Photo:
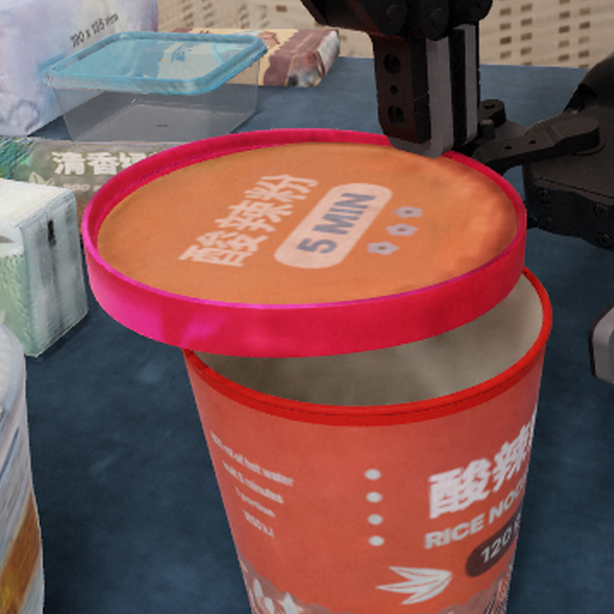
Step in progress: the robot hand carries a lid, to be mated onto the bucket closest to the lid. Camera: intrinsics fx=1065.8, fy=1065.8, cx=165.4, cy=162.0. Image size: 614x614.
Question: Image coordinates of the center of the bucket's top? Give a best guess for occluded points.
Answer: (355, 300)
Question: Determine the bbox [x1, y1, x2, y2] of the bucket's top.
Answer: [172, 218, 552, 409]
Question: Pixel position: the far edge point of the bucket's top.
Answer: (346, 219)
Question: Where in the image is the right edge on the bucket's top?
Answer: (550, 290)
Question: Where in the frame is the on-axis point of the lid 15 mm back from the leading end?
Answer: (295, 201)
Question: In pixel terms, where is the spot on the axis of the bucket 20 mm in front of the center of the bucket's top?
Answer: (351, 240)
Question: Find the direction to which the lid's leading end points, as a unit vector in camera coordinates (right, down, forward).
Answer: [0.13, 0.92, 0.36]
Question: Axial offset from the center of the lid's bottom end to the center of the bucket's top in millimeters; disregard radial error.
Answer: 24 mm
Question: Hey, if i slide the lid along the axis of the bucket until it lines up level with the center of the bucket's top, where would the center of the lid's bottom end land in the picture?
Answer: (305, 323)
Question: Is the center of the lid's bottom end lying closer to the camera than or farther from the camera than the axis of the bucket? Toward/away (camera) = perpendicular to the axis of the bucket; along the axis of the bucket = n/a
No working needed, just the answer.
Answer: Closer
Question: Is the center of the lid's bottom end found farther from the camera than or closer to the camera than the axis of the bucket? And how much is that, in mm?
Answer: Closer, 12 mm
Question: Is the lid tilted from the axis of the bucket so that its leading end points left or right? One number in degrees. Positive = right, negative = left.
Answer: 1
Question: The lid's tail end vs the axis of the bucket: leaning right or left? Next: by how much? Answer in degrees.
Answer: Left, 1°
